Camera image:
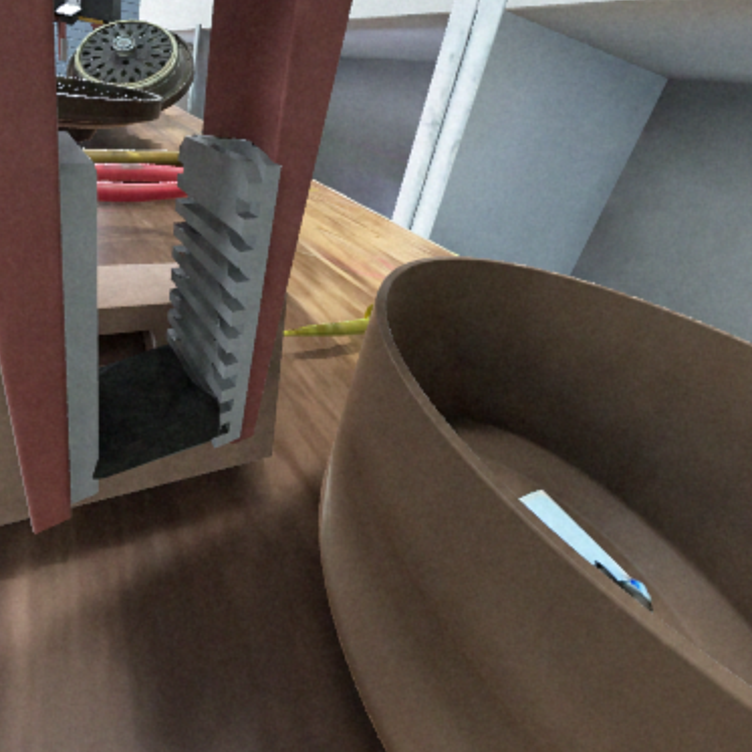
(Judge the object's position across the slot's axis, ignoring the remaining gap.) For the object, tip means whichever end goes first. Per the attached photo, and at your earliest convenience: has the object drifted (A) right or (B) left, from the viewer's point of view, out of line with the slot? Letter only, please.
A
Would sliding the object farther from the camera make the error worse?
No
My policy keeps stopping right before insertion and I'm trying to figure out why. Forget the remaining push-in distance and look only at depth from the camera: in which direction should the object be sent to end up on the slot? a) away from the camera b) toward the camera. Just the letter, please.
a
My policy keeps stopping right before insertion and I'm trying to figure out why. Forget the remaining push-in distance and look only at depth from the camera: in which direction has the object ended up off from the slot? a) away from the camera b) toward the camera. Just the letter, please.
b
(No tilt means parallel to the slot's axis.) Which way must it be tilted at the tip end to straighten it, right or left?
right
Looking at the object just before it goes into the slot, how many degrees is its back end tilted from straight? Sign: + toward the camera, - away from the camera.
+2°
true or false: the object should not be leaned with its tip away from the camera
true
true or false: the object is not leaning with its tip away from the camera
false
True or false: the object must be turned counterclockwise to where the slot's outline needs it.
False
